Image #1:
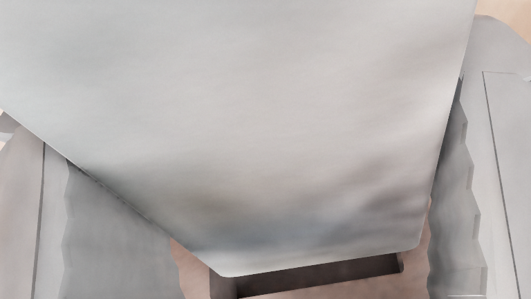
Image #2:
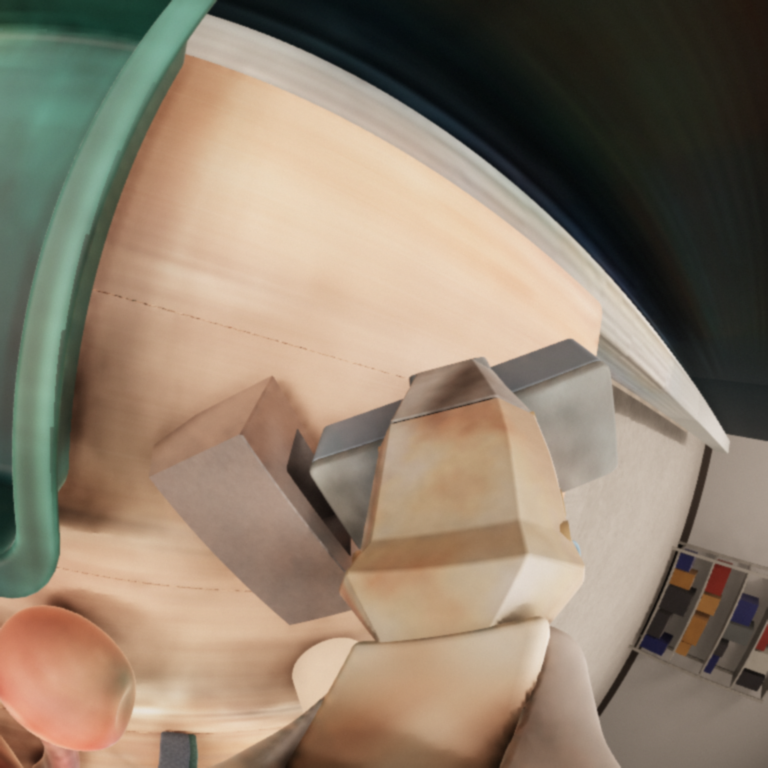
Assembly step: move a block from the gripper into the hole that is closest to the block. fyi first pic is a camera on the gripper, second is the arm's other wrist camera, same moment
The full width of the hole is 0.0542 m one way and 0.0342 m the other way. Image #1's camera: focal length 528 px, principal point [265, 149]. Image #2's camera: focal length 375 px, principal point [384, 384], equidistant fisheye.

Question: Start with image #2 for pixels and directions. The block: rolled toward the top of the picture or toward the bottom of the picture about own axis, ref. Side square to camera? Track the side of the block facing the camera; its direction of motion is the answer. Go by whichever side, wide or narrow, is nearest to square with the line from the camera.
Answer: Down

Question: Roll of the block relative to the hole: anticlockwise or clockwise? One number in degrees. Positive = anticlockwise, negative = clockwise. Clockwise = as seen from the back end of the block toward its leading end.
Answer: 0

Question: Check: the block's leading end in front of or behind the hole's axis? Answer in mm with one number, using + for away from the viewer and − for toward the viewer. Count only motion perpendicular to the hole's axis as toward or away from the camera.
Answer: 6

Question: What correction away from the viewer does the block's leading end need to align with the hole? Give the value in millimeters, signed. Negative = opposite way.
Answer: -6

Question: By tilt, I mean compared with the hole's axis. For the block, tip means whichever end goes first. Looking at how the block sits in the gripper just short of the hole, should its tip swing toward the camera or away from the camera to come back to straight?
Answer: Its tip should swing 5° toward the camera.

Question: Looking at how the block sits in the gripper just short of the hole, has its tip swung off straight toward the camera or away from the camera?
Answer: Its tip has swung 5° away from the camera.

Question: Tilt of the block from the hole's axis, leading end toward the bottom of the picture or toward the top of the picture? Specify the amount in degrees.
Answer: Up, 6 degrees

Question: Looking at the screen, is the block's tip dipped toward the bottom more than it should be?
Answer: No
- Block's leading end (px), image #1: [310, 206]
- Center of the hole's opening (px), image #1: [297, 230]
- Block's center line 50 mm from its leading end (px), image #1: [280, 125]
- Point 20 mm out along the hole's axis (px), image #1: [283, 199]
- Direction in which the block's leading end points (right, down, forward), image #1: [0.19, 0.42, 0.89]
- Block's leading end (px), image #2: [340, 491]
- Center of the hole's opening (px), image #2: [323, 493]
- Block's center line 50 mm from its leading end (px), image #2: [444, 460]
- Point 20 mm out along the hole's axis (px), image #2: [363, 477]
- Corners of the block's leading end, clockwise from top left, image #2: [321, 428], [365, 506], [359, 553], [306, 471]
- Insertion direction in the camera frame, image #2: [-0.91, 0.41, 0.08]
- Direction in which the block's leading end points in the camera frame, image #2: [-0.92, 0.33, 0.19]
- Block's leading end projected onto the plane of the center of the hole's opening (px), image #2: [328, 496]
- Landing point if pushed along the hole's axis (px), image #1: [313, 215]
